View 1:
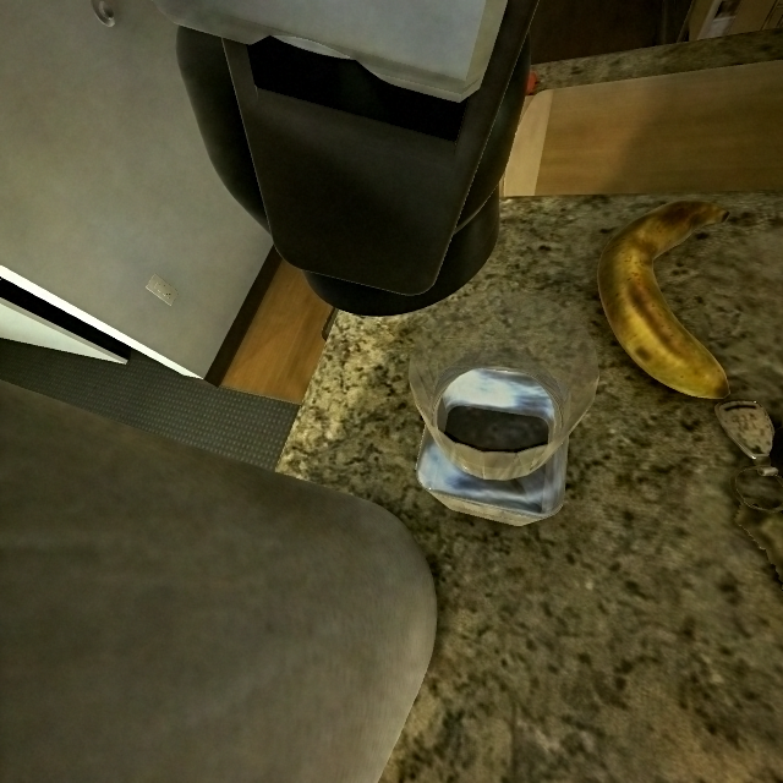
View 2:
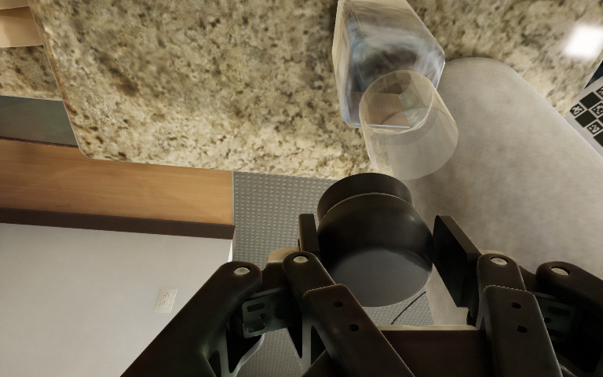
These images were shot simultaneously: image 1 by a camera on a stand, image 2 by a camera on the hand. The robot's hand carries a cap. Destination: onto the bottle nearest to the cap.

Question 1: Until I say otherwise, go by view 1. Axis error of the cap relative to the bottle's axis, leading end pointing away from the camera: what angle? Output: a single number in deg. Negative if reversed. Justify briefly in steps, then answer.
Leading end at [395, 233]
10 mm back along its center line: [384, 194]
If it were straight, that would be at [383, 195]
The difference has a component of 0.3 px nearer to the camera
At about 3.15 px/mm, that's 0.3 / 3.15 = 0.1 mm
Its tail end leans asin(0.1 / 10) = 1° that way, so its leading end points further from the camera
Answer: +1

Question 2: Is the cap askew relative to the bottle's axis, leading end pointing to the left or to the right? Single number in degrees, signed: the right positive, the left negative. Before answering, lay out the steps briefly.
Leading end at [395, 233]
10 mm back along its center line: [384, 194]
If it were straight, that would be at [383, 195]
The difference has a component of 1.1 px to the right
At about 4.74 px/mm, that's 1.1 / 4.74 = 0.2 mm
Its tail end leans asin(0.2 / 10) = 1° that way, so its leading end points to the left
Answer: -1

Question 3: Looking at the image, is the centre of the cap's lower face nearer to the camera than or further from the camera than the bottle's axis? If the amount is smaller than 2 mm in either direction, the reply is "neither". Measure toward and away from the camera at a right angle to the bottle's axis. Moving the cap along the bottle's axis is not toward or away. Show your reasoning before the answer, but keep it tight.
View 1: leading end at [395, 233], bottle at [496, 361]
View 2: leading end at [364, 209], bottle at [412, 147]
Let g be the gap along the axis, d the offset away from view 1's camera, and s the offset to the right in view 1
s ≈ -18.6 mm
In view 1 it looks 29.6 mm out along the axis: 0.47 g + 0.86 d + 0.21 s = 29.6
In view 2 it looks 20.7 mm out along the axis: 0.62 g - 0.18 d - 0.77 s = 20.7
Solving: g = 18.6 mm, d = 28.8 mm
Answer: further
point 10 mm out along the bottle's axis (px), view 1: [497, 339]
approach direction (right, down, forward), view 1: [0.25, 0.39, 0.89]
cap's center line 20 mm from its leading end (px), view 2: [370, 239]
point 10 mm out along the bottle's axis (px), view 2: [417, 159]
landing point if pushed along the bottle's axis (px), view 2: [360, 185]
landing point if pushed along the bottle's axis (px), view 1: [410, 285]
